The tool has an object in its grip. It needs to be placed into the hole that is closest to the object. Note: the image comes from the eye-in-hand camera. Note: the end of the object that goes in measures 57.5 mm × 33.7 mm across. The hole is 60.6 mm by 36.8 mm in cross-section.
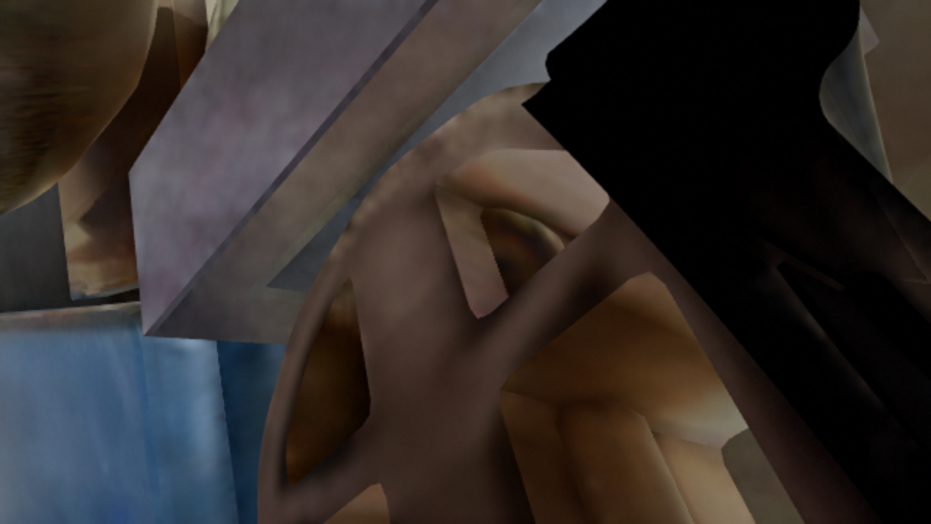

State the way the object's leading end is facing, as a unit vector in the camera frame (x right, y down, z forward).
[-0.23, -0.72, 0.65]
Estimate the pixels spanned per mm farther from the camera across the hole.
4.0
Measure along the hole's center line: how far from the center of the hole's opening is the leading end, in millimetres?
5.6 mm
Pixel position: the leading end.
[484, 231]
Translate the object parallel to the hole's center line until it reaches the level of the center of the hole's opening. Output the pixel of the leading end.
[470, 197]
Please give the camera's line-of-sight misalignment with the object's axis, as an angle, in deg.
47.3°
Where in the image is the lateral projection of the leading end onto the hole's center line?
[517, 218]
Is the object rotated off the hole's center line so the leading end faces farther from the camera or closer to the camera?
Farther
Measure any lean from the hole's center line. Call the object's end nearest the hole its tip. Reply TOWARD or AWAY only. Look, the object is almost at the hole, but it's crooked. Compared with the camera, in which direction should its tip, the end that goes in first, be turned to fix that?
TOWARD
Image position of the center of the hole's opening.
[503, 185]
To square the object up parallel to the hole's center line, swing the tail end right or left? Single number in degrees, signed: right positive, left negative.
1.3
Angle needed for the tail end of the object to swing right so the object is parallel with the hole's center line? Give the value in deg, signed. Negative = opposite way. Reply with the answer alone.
1.3
